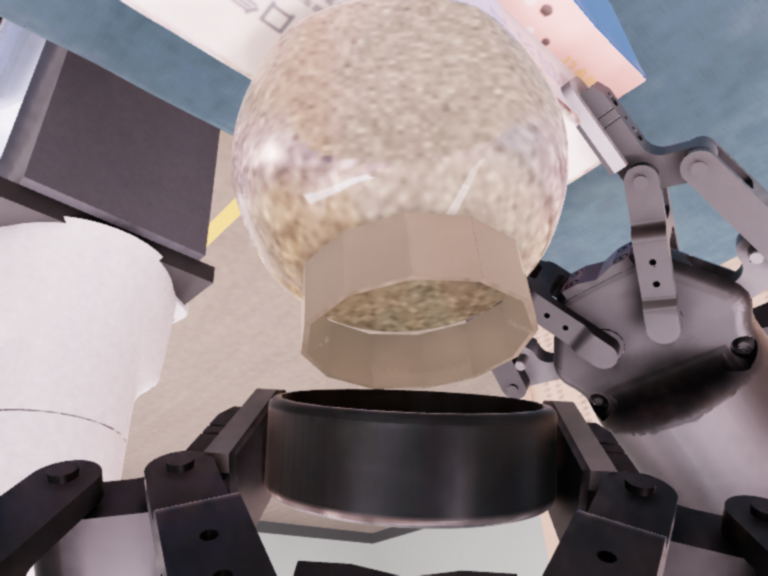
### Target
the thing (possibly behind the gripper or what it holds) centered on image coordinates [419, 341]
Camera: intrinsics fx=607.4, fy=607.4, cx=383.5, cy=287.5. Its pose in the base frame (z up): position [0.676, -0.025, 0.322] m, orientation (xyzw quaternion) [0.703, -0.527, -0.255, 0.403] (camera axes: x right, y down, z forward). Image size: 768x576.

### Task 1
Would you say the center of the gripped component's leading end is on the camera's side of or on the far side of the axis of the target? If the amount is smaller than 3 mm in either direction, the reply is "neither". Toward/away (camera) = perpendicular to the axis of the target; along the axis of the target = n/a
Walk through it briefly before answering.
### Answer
Leading end at (411, 399), target at (419, 341)
Gap along the axis ≈ 15.0 mm
Pushed straight on, it lands at (406, 342)
Its miss has a component of 0.8 px towards the camera
Scale that way ≈ 1.89 px/mm
Offset = 0.8 / 1.89 = 0.4 mm
Answer: neither
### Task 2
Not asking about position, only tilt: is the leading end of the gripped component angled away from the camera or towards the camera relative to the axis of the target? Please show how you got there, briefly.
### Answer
If it were straight, the gripped component would be seen about 68° from end-on
It's seen about 95° from end-on
Its back end leans 95 - 68 = 27° away from the camera, so its leading end points towards the camera
Answer: towards
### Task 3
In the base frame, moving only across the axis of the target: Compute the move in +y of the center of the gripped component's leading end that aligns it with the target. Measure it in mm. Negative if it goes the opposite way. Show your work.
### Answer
Move right ≈ 3.2 mm, along [0.40, -0.92, 0.00]
Move away from the camera ≈ 0.4 mm, along [-0.92, -0.40, 0.00]
y: 3.2 × -0.92 + 0.4 × -0.4 = -3.1 mm
Answer: -3.1
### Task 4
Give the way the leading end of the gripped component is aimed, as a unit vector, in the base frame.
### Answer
[0.47, 0.05, -0.88]
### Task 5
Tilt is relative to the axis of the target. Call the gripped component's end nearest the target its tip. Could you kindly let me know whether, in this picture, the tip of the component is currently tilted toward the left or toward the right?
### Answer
The tip is tilted toward the right.
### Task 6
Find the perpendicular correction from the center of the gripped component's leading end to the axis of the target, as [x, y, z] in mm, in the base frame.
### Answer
[0.9, -3.1, 0.0]
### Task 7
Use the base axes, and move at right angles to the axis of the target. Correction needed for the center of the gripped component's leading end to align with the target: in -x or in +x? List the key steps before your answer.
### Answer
Move right ≈ 3.2 mm, along [0.40, -0.92, 0.00]
Move away from the camera ≈ 0.4 mm, along [-0.92, -0.40, 0.00]
x: 3.2 × 0.4 + 0.4 × -0.92 = 0.9 mm
Answer: +x
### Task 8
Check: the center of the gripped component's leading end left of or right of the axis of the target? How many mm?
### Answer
left, 3.2 mm
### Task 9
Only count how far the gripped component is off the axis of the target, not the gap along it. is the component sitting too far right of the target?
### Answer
no
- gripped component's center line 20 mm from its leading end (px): (408, 487)
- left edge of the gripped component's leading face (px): (273, 393)
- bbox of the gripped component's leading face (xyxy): [270, 388, 557, 415]
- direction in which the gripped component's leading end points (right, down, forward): [0.04, -0.99, 0.10]
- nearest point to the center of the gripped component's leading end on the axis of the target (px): (425, 398)
